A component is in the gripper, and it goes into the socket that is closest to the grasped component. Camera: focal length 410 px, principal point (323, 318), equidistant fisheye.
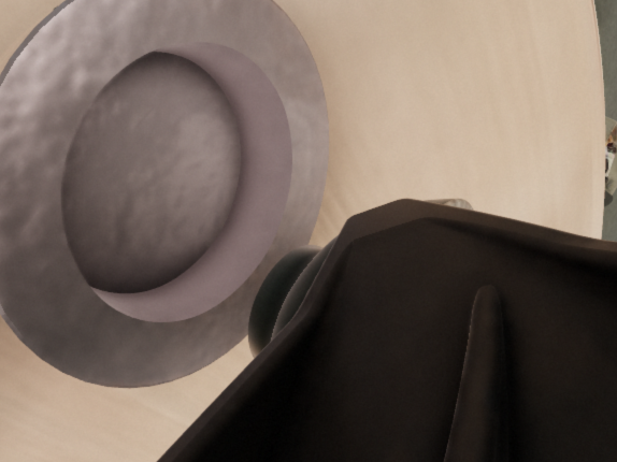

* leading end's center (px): (295, 308)
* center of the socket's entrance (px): (199, 186)
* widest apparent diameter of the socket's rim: 286 px
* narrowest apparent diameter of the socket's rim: 223 px
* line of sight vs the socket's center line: 39 deg
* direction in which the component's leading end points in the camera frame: [-0.79, -0.37, 0.48]
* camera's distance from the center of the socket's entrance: 9.4 cm
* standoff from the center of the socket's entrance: 17.0 mm
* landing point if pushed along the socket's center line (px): (249, 287)
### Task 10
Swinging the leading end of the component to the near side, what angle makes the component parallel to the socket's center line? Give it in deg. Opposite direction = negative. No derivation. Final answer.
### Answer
0
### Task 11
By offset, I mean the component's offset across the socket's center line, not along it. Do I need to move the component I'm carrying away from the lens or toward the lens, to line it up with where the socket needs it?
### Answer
I need to move it toward the lens.
